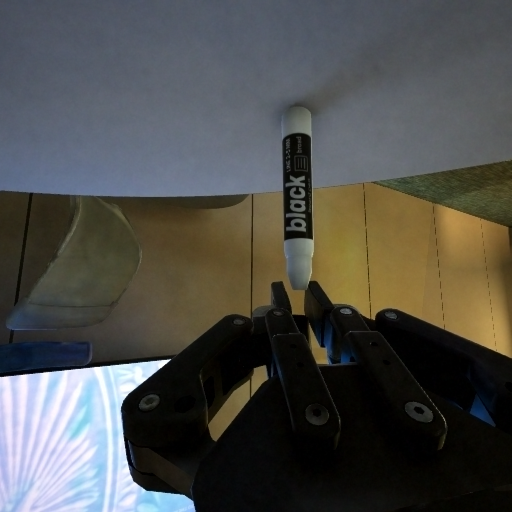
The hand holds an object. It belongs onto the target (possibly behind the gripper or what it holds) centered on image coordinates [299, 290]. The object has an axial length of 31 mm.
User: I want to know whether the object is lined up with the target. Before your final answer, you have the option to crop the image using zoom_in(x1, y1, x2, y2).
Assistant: zoom_in(240, 260, 340, 360)
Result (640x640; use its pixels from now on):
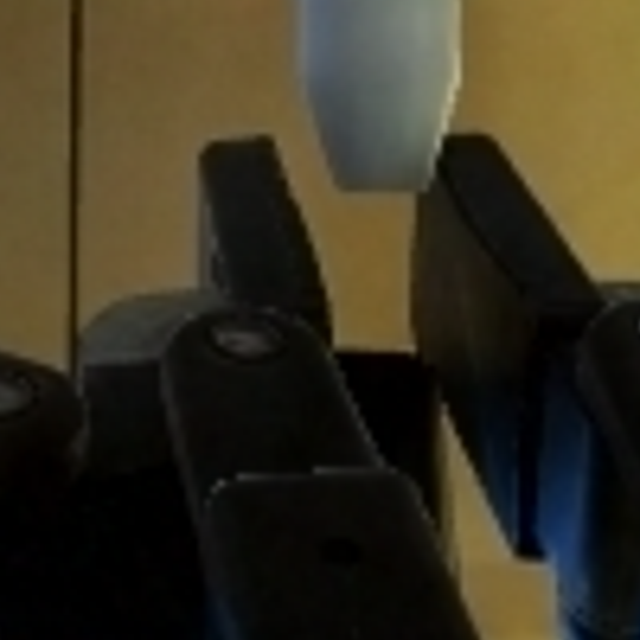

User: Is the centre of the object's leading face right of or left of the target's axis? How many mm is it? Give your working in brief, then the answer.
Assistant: Leading end at (352, 360), target at (382, 192)
Gap along the axis ≈ 15.1 mm
Pushed straight on, it lands at (350, 193)
Its miss has a component of 31.9 px left
Scale that way ≈ 11.07 px/mm
Offset = 31.9 / 11.07 = 2.9 mm
Final answer: left, 2.9 mm

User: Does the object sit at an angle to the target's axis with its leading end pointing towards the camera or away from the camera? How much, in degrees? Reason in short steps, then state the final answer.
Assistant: If it were straight, the object would be seen about 94° from end-on
It's seen about 98° from end-on
Its back end leans 98 - 94 = 4° away from the camera, so its leading end points towards the camera
Final answer: towards, 4 degrees
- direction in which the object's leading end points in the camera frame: [-0.01, -1.00, 0.07]
